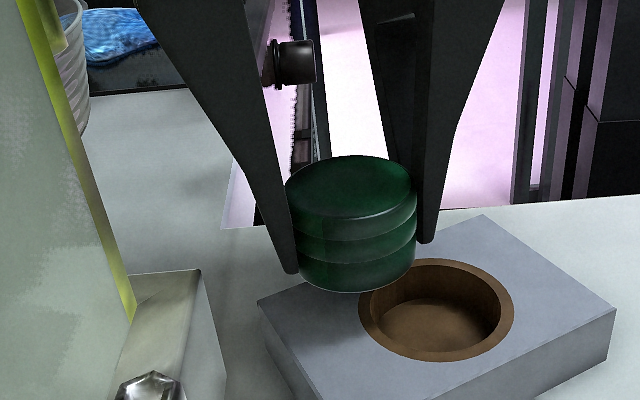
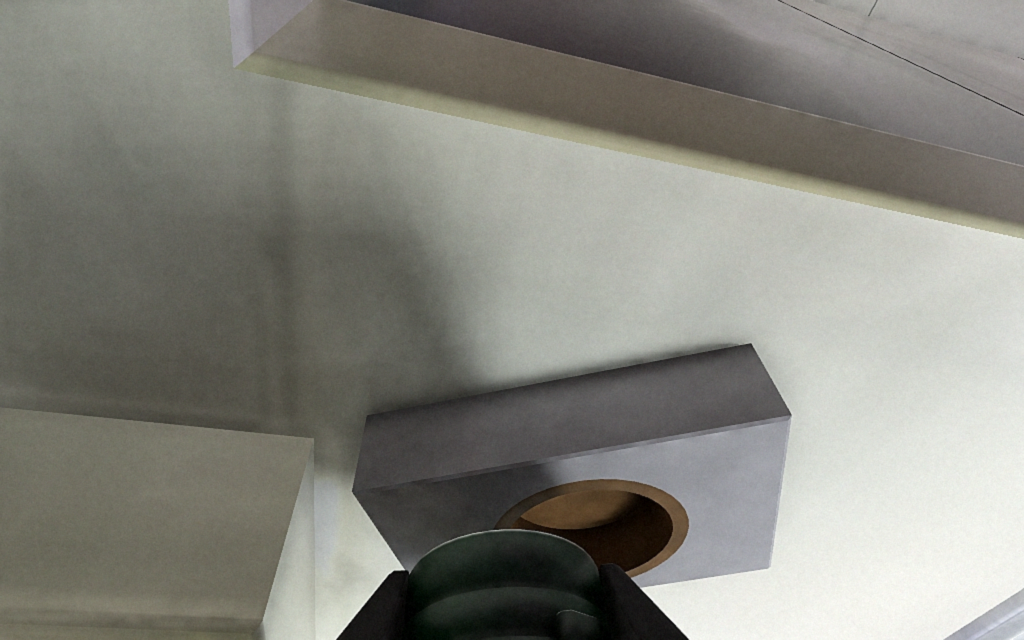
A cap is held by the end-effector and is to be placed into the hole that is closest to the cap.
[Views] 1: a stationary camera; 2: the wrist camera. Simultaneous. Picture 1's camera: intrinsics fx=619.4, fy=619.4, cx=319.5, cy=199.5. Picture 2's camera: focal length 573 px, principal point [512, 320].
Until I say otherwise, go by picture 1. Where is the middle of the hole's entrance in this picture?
[434, 304]
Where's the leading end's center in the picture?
[353, 253]
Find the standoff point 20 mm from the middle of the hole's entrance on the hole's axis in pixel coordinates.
[434, 246]
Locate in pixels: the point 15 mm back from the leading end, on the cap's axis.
[349, 208]
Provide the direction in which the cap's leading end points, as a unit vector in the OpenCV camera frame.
[0.09, 0.85, 0.52]
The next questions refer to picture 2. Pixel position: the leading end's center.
[503, 580]
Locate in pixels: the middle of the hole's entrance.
[589, 538]
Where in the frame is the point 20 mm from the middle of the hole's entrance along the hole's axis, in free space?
[605, 637]
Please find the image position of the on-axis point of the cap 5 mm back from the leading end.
[504, 608]
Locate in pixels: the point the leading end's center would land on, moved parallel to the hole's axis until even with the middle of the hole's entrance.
[500, 510]
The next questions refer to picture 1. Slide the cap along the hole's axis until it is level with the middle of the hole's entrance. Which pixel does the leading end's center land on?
[356, 293]
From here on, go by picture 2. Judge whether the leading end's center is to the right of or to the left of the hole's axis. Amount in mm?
left, 17.7 mm
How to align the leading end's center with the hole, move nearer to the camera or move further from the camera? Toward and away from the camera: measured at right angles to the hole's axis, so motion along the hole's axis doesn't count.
further
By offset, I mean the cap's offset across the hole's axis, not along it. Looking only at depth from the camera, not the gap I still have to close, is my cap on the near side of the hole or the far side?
It's on the near side.
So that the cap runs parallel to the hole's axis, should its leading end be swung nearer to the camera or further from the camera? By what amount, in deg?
0°
